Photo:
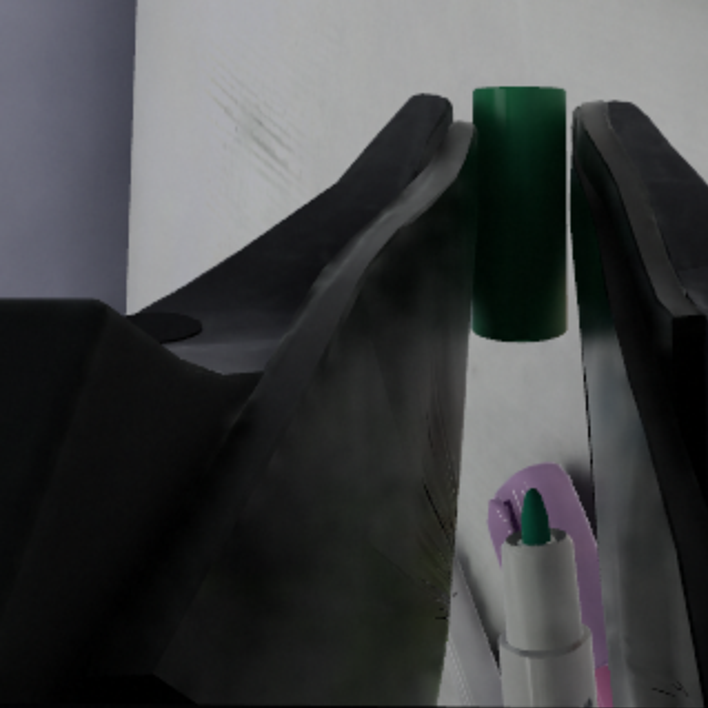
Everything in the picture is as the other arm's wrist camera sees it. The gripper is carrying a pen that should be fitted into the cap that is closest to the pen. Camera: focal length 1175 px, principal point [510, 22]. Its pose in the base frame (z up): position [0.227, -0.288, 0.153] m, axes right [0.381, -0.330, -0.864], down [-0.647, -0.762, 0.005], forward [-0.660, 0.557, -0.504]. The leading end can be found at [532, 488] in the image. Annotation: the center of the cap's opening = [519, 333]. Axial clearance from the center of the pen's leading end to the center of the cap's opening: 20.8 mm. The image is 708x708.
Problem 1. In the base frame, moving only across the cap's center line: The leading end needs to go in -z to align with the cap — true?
No
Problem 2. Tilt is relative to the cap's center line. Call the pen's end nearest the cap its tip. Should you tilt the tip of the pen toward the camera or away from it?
toward
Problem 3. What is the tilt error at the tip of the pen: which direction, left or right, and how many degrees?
Left, 5°
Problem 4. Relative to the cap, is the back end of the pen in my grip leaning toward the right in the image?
Yes
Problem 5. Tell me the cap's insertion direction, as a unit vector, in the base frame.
[0.59, 0.81, -0.05]
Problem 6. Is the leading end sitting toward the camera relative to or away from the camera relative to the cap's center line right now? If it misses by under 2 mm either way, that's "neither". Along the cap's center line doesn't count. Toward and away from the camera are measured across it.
Away
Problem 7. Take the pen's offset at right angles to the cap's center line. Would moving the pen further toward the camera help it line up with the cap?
Yes
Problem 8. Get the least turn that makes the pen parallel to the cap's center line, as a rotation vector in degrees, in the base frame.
[-3, 2, -5]
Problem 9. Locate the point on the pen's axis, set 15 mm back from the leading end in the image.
[542, 610]
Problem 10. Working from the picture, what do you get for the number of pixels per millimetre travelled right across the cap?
8.0
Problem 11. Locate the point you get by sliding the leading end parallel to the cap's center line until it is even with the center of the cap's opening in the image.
[532, 324]
